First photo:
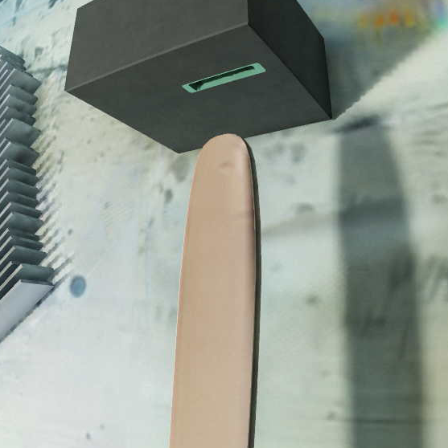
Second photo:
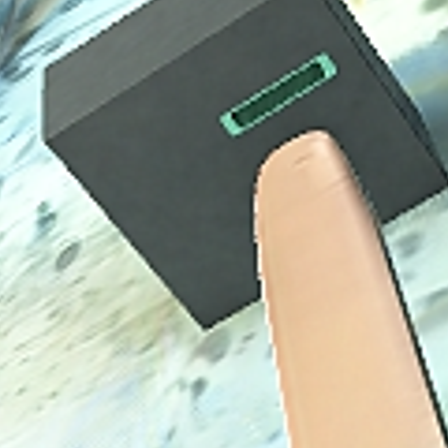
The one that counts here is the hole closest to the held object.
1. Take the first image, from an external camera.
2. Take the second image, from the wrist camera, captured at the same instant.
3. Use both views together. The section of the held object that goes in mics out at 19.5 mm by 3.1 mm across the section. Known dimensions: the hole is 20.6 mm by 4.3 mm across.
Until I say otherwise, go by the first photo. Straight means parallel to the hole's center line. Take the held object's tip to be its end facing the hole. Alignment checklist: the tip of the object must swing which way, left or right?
left
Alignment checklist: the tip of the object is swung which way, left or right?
right
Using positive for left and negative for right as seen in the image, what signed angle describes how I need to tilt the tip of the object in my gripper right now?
2°
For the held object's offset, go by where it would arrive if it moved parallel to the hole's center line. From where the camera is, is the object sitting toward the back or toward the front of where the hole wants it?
back
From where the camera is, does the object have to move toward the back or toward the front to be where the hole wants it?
front
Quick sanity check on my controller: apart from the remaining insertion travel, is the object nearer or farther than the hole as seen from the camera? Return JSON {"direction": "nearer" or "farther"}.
{"direction": "farther"}
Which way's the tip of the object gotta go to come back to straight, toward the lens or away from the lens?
Toward
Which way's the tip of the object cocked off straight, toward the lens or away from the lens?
Away
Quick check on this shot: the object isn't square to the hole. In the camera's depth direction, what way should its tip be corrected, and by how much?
Toward the camera, 3°
